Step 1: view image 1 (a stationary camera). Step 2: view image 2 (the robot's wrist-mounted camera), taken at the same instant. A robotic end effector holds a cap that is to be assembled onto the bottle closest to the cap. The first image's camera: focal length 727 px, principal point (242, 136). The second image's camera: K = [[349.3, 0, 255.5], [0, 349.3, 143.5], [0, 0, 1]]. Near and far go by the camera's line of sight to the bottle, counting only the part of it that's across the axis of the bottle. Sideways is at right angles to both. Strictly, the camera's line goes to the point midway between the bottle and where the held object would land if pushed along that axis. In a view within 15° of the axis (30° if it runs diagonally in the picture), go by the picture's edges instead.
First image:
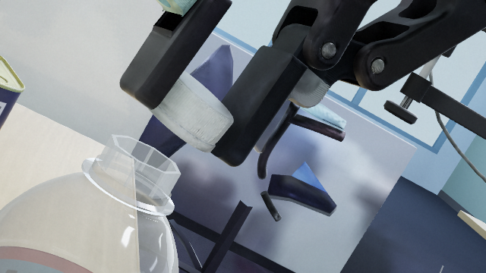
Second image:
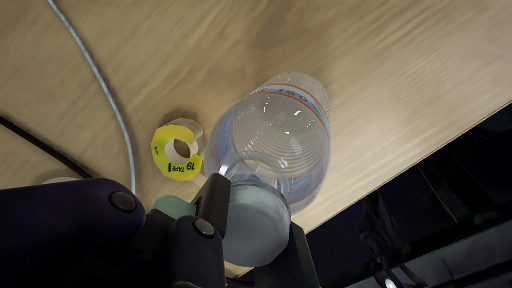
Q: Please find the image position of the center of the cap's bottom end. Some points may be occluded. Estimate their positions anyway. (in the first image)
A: (173, 120)
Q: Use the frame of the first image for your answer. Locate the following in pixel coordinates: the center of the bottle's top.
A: (146, 154)
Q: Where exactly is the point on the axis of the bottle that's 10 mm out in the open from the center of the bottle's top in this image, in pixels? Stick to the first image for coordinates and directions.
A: (162, 125)
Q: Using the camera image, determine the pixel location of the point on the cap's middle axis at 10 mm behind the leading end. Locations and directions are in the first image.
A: (195, 96)
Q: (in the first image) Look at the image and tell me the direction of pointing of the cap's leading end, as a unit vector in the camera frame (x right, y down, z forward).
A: [-0.66, 0.74, 0.14]
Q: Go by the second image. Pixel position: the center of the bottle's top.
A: (246, 197)
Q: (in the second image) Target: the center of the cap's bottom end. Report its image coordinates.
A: (249, 213)
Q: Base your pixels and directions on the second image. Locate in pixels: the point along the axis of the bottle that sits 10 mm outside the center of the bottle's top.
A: (240, 209)
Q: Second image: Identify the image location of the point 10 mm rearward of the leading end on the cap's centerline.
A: (246, 232)
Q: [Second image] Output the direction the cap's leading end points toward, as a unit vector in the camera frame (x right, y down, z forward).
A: [0.09, -0.45, 0.89]
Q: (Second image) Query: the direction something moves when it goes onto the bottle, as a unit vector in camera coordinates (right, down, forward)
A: [0.20, -0.29, 0.94]
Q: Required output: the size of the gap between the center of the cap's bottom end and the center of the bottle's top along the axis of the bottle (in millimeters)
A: 12.2 mm
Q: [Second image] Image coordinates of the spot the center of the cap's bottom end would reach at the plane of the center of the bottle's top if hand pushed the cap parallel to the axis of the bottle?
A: (256, 198)
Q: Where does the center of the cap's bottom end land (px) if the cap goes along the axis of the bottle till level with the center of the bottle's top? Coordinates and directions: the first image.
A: (154, 155)
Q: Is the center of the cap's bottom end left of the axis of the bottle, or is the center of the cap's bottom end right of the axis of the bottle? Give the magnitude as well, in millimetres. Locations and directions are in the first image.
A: Right, 2.3 mm
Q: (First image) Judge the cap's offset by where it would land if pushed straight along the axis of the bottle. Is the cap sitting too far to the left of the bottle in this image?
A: No
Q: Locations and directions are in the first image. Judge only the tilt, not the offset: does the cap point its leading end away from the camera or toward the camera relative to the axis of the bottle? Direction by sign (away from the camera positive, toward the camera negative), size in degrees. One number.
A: 0
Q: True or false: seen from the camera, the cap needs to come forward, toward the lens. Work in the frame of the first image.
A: True
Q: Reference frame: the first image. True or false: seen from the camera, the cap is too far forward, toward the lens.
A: False
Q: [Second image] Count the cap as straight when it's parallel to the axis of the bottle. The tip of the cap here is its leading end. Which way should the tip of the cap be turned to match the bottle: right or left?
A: Right
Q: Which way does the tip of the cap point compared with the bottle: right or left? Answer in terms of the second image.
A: Left
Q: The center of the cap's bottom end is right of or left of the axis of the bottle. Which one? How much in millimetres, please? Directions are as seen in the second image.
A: Right, 3.9 mm
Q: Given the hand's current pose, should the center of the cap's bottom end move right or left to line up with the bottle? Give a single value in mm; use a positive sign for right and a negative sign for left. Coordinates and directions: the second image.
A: -3.9
